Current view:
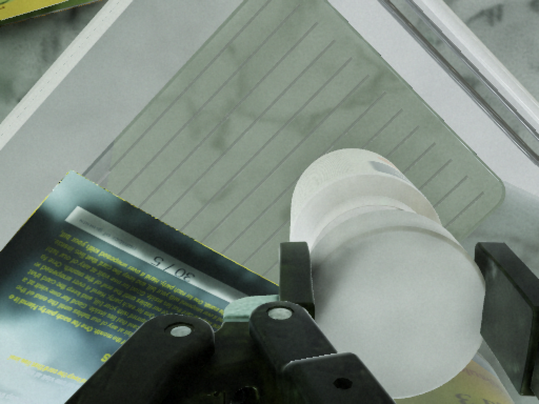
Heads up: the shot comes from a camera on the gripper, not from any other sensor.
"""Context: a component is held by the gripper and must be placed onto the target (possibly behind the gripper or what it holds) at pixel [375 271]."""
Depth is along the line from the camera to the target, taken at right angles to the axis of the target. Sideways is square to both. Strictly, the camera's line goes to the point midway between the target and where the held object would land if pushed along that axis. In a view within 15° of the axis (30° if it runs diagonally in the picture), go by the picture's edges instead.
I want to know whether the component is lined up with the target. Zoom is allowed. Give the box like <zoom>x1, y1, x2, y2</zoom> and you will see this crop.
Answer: <zoom>200, 124, 480, 404</zoom>
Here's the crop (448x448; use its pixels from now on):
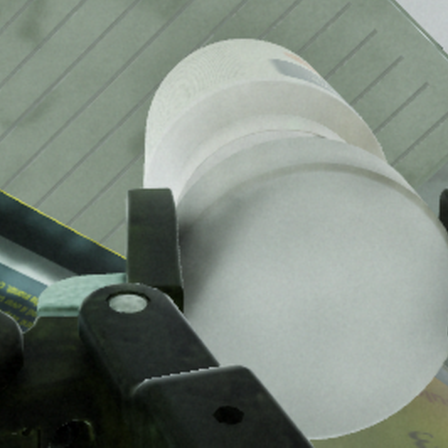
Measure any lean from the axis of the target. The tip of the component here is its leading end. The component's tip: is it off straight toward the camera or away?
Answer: Toward, by 4°.
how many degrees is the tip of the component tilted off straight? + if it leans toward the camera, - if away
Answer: +4°
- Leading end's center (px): (295, 269)
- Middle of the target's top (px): (280, 235)
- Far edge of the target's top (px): (317, 331)
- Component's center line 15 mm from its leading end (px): (312, 307)
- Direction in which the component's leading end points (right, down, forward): [0.00, -0.26, 0.97]
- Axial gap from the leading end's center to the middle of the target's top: 18.8 mm
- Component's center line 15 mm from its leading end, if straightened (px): (308, 302)
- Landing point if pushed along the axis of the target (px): (282, 234)
